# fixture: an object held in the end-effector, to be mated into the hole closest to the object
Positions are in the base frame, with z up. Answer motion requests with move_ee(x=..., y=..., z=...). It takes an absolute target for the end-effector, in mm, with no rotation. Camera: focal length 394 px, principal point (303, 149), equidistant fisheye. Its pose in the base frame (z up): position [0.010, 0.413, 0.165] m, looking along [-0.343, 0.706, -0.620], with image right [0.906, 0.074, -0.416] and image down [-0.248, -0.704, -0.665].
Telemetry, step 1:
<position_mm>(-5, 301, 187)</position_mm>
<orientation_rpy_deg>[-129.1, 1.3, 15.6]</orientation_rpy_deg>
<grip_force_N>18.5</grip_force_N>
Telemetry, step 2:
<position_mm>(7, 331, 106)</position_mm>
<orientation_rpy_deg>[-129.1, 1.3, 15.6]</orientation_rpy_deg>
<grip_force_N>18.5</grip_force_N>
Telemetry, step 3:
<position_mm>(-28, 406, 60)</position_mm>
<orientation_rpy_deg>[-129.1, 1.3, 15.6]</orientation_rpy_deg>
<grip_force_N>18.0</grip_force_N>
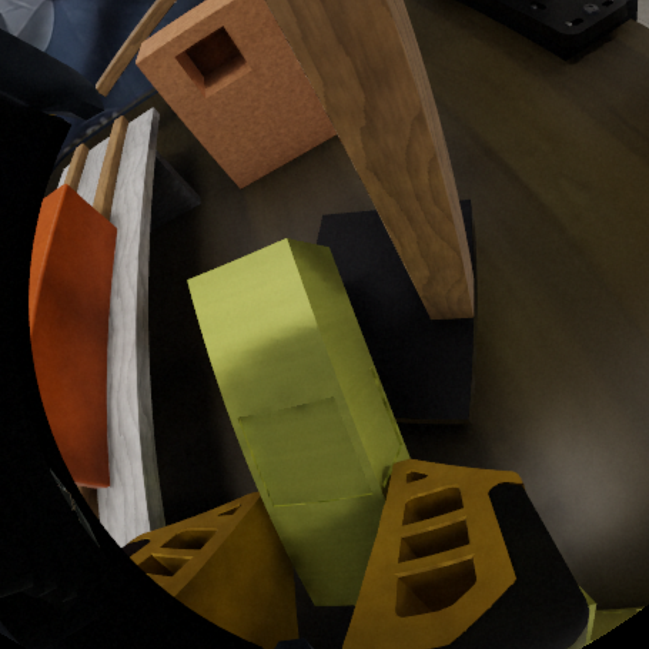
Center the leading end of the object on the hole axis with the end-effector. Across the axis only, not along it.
move_ee(x=-30, y=405, z=62)

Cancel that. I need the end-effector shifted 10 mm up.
move_ee(x=-28, y=406, z=70)

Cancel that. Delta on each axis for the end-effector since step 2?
(-35, 75, -46)

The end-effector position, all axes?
(-28, 406, 60)

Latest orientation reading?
[-129.1, 1.3, 15.6]
